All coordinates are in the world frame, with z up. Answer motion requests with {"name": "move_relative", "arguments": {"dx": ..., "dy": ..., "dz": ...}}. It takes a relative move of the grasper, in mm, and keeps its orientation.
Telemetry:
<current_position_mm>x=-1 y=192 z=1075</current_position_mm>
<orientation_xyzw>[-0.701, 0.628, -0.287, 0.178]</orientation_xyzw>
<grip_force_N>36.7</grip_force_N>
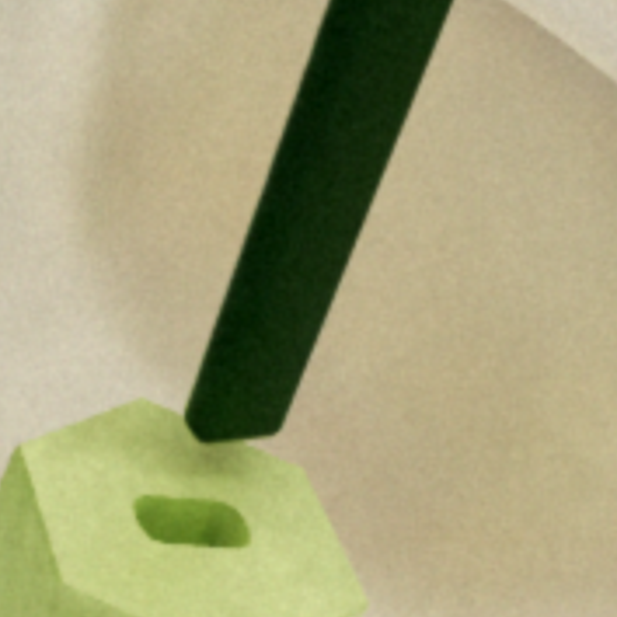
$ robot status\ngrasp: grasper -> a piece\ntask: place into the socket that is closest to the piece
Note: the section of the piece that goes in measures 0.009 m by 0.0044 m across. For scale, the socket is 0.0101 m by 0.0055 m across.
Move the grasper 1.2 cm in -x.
{"name": "move_relative", "arguments": {"dx": -12, "dy": 0, "dz": 0}}
